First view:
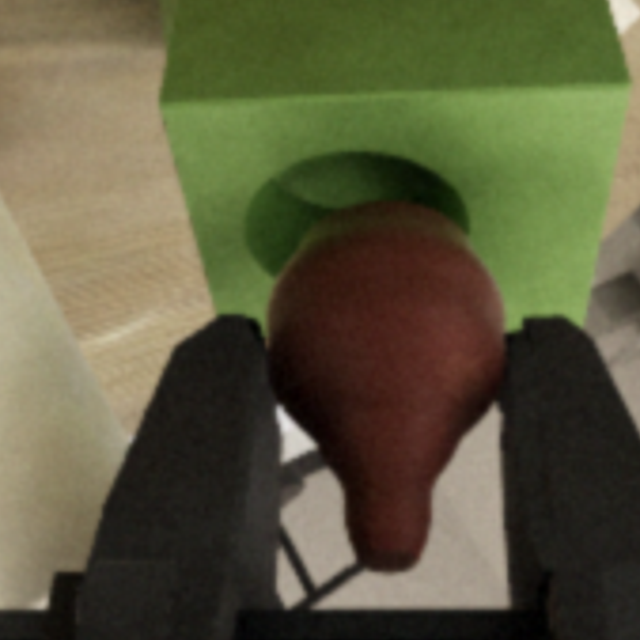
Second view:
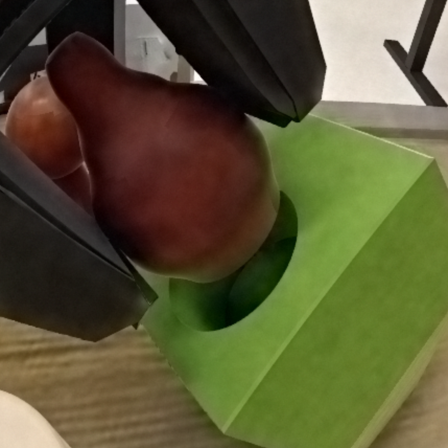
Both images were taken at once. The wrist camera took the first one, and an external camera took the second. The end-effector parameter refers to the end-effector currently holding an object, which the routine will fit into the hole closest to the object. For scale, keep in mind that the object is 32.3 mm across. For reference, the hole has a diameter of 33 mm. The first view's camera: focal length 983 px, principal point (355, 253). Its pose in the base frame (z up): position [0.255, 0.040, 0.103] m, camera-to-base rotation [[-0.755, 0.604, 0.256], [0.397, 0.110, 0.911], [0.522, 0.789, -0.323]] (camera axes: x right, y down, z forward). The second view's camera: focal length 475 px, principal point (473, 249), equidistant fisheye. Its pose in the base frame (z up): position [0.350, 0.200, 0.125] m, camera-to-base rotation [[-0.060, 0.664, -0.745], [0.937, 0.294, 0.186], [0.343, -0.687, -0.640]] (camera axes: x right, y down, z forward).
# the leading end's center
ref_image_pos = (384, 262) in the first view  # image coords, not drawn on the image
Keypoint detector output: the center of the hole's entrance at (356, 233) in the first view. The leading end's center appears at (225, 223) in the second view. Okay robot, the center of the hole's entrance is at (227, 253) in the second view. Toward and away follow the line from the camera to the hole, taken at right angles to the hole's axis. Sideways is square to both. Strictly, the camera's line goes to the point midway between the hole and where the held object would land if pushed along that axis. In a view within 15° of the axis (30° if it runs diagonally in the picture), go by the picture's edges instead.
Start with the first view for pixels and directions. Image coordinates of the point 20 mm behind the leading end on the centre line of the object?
(386, 379)
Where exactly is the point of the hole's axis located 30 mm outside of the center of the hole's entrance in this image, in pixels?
(356, 409)
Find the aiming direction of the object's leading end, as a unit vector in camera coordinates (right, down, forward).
[0.01, -0.75, 0.66]
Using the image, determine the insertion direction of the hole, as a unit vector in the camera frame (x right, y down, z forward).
[0.00, -0.76, 0.65]
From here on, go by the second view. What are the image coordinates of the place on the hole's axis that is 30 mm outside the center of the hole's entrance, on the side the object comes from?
(124, 155)
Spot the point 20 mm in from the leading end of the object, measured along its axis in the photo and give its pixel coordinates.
(157, 156)
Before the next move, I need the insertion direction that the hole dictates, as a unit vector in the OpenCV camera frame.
[0.22, 0.51, 0.83]
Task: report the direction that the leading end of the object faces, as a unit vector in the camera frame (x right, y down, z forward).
[0.24, 0.51, 0.83]
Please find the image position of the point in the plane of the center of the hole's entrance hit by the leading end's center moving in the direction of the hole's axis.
(241, 238)
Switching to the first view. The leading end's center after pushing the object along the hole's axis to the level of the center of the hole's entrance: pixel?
(384, 234)
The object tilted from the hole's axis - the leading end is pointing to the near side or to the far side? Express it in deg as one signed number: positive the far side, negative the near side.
+1
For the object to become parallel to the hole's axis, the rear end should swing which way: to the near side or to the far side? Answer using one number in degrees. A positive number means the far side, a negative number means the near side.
+1
